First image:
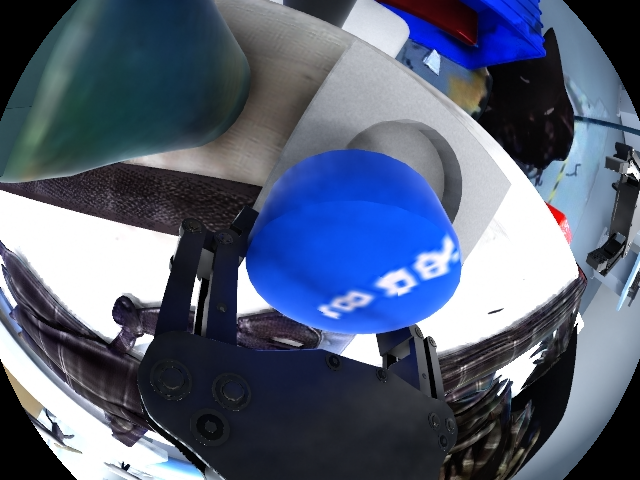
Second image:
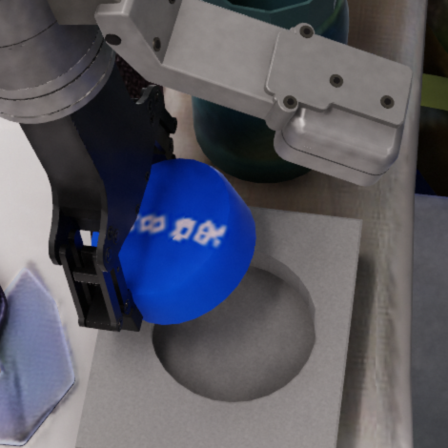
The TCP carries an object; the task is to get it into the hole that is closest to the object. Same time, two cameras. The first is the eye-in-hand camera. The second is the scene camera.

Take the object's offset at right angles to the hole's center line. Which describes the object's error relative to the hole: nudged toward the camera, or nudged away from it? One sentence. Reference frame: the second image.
It's nudged away from the camera.

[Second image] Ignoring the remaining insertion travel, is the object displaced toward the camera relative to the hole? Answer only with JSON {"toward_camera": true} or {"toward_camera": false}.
{"toward_camera": false}

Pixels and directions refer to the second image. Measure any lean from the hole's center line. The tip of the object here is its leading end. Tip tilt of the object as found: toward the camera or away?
As found, the tip is tilted 8° toward the camera.

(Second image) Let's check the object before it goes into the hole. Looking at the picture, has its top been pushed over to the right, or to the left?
Left

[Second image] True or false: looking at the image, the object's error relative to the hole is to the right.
False
